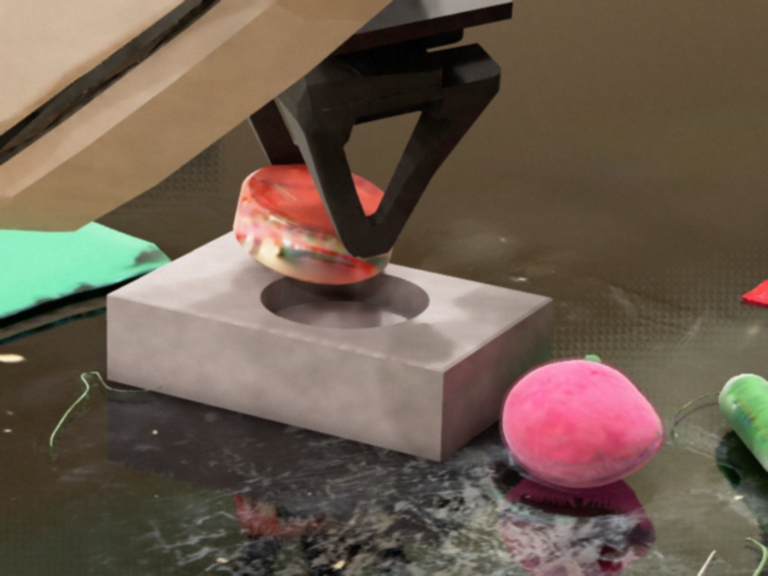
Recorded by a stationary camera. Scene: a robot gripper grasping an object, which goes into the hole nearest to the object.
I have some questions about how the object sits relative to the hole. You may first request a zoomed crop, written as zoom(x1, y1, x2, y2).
zoom(130, 120, 490, 480)
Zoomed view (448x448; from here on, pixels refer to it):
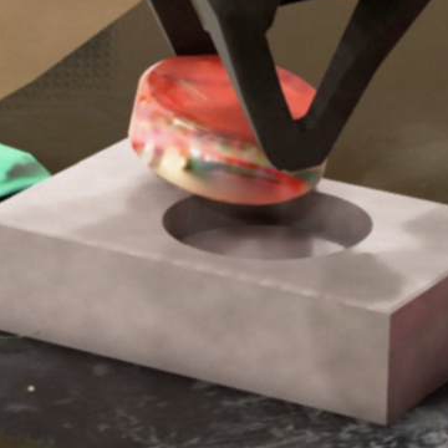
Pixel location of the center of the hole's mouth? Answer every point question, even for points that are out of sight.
[267, 221]
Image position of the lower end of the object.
[225, 156]
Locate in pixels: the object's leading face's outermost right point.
[320, 174]
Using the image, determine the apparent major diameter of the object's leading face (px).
194
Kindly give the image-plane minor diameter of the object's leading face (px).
92
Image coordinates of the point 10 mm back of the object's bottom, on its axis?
[232, 124]
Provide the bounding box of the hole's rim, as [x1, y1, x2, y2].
[162, 186, 372, 259]
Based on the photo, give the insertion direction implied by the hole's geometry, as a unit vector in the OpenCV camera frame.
[-0.03, 0.94, 0.34]
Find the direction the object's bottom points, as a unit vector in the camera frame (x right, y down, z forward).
[-0.21, 0.85, 0.48]
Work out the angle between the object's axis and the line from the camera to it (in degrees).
62
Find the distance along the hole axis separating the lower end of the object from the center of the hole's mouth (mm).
9.3
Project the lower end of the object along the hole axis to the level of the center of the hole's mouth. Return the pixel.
[224, 189]
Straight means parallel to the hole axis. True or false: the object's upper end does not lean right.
false
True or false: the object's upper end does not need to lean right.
true
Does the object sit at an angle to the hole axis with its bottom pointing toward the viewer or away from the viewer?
Away
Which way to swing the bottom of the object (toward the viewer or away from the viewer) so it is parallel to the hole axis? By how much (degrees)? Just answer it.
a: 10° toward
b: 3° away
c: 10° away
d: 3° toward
a
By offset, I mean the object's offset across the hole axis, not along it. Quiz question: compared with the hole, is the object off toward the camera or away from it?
Away from it
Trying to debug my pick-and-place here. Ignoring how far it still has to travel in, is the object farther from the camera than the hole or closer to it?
Farther
